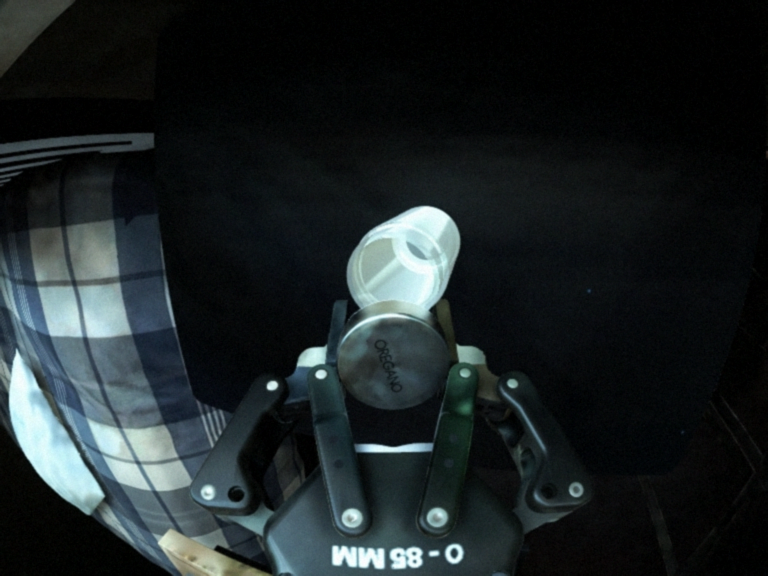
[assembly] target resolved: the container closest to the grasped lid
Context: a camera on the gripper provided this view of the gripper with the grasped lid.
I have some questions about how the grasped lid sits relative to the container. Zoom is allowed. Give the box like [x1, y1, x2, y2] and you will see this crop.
[280, 150, 610, 480]
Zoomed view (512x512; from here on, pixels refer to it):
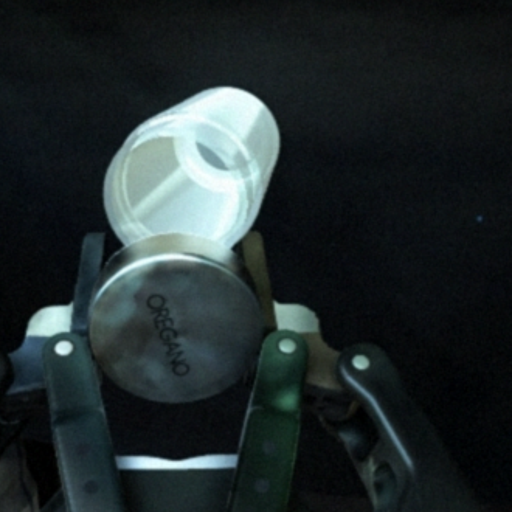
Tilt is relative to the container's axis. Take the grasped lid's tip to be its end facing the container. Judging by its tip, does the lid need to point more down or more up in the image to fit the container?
down
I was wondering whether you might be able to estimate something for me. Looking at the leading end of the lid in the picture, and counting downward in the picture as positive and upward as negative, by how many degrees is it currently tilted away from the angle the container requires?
-2°
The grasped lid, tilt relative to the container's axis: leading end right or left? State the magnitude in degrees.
Left, 15°
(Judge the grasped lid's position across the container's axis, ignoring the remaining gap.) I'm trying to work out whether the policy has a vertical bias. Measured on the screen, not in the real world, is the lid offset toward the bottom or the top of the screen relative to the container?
Bottom
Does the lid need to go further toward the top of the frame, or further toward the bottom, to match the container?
Further toward the top
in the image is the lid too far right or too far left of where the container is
too far right
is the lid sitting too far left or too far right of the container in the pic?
too far right
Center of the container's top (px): (173, 201)
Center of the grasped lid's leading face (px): (174, 307)
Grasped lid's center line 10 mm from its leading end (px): (175, 328)
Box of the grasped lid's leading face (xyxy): [91, 231, 256, 373]
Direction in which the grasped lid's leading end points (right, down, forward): [0.00, -0.37, 0.93]
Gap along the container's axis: 6.1 mm
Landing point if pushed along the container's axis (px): (180, 297)
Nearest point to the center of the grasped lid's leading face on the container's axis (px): (167, 208)
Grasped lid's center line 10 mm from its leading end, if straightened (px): (164, 326)
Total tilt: 16°
